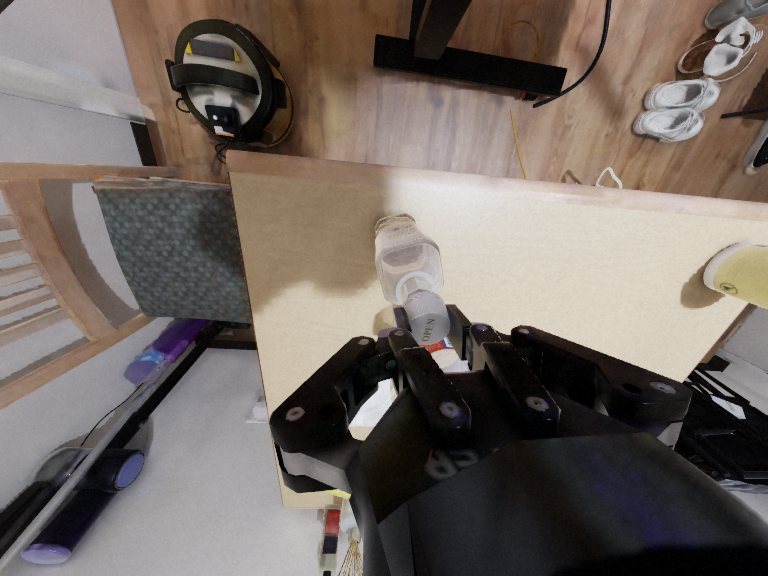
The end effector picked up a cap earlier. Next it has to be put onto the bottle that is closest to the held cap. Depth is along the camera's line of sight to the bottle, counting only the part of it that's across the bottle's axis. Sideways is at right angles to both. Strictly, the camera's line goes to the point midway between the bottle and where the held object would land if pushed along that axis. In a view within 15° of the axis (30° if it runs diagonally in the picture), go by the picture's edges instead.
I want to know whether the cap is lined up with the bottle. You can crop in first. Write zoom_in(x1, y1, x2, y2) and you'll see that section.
zoom_in(360, 240, 460, 340)
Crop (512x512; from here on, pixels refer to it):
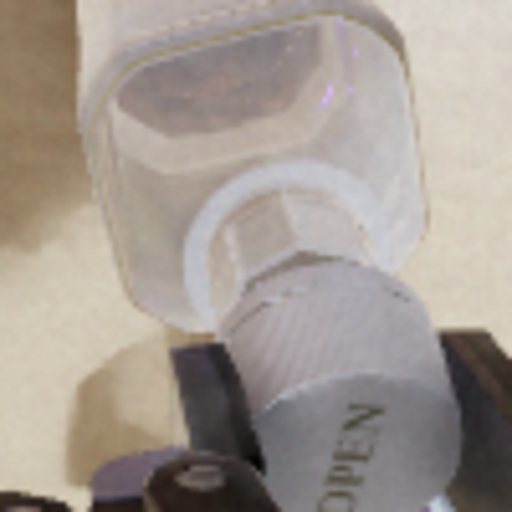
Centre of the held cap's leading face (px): (321, 351)
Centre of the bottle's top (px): (310, 322)
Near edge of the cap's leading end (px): (290, 269)
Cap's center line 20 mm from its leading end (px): (349, 455)
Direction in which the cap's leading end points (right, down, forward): [-0.05, -0.59, 0.81]
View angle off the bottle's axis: 30.7°
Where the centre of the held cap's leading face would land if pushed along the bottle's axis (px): (316, 337)
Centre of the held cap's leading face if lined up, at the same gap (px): (315, 336)

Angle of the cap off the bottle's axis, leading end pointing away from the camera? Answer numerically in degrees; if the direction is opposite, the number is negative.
-10.2

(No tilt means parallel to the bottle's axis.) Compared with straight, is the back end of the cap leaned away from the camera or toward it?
Away from the camera
